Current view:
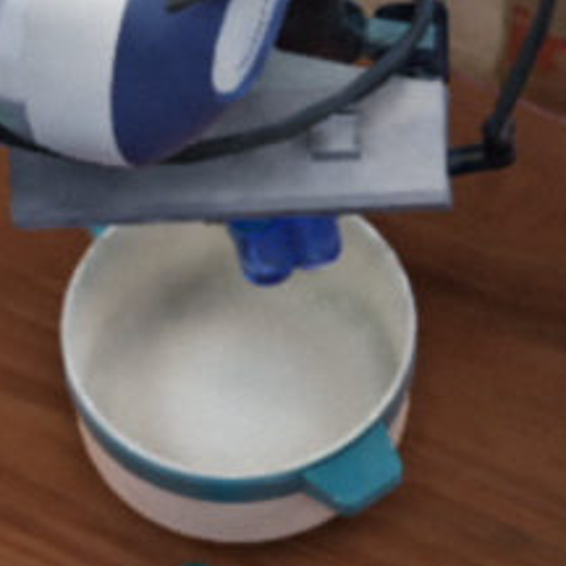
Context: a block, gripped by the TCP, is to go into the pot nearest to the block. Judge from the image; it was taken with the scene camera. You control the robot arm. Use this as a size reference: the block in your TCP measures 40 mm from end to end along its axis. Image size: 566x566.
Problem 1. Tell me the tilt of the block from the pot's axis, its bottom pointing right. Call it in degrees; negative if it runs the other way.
5

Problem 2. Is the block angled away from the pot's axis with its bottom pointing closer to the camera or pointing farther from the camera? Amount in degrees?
Farther, 4°

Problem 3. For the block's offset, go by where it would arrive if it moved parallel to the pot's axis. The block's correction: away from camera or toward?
Toward the camera.

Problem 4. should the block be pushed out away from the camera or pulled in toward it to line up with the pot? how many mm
pulled in toward the camera, 23.8 mm

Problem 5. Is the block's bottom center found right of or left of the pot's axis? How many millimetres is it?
Right, 18.1 mm
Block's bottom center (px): (283, 234)
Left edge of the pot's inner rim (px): (68, 333)
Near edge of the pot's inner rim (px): (246, 471)
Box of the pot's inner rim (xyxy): [68, 181, 407, 470]
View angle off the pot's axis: 31°
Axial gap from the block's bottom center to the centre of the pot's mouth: 18.6 mm
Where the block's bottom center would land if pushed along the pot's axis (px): (285, 262)
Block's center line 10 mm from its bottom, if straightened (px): (282, 218)
